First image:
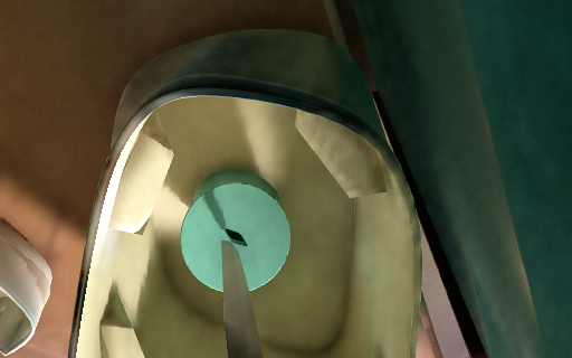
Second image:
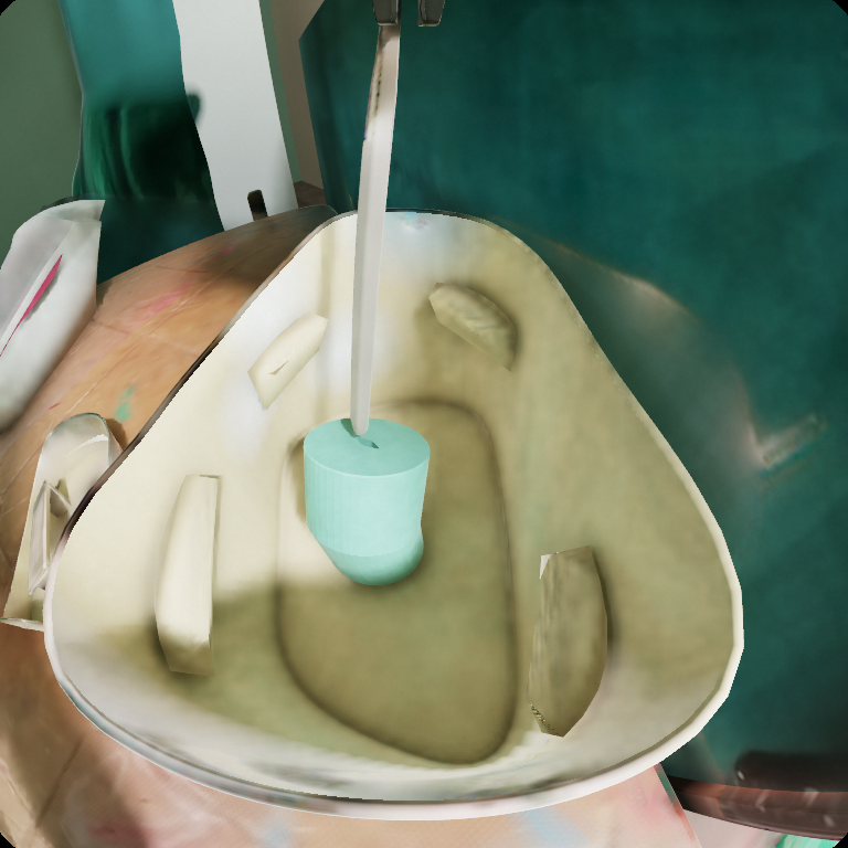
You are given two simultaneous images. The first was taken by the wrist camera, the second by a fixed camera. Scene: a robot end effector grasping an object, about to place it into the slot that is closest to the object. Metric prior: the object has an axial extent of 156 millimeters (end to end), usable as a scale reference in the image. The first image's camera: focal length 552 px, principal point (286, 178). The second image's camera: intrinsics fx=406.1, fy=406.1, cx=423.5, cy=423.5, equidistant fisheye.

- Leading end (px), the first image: (229, 243)
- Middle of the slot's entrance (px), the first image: (236, 237)
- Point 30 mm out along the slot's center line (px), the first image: (240, 245)
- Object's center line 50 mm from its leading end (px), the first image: (234, 282)
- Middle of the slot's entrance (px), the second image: (367, 442)
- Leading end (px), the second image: (358, 434)
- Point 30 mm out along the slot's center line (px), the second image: (372, 362)
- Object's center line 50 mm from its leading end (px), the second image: (363, 292)
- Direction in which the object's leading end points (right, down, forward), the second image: [-0.10, 0.84, 0.53]
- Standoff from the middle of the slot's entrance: 4.2 mm
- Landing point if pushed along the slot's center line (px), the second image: (358, 444)
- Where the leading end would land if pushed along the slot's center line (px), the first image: (229, 242)
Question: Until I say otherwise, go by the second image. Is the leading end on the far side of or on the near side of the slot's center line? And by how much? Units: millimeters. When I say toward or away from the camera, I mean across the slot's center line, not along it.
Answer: Near side, 1.7 mm
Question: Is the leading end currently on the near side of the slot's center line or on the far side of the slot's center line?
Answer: Near side
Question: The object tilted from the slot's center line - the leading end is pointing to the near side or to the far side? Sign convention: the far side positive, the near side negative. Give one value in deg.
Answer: +8
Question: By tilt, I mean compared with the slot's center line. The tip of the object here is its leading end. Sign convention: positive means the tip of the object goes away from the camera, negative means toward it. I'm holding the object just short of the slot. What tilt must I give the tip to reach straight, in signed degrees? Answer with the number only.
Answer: -8
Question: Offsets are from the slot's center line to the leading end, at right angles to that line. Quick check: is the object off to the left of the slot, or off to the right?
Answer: It's off to the left.
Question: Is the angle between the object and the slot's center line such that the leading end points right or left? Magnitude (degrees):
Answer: Right, 2 deg
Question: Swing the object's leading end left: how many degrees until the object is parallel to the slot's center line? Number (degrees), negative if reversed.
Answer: +2
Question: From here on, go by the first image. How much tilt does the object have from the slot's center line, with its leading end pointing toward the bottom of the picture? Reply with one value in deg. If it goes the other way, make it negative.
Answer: -8
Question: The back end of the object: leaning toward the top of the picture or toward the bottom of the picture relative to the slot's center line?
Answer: Down
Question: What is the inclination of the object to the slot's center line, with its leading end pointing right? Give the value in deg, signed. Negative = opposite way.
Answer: +1
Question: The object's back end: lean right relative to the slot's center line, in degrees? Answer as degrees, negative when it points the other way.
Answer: -1
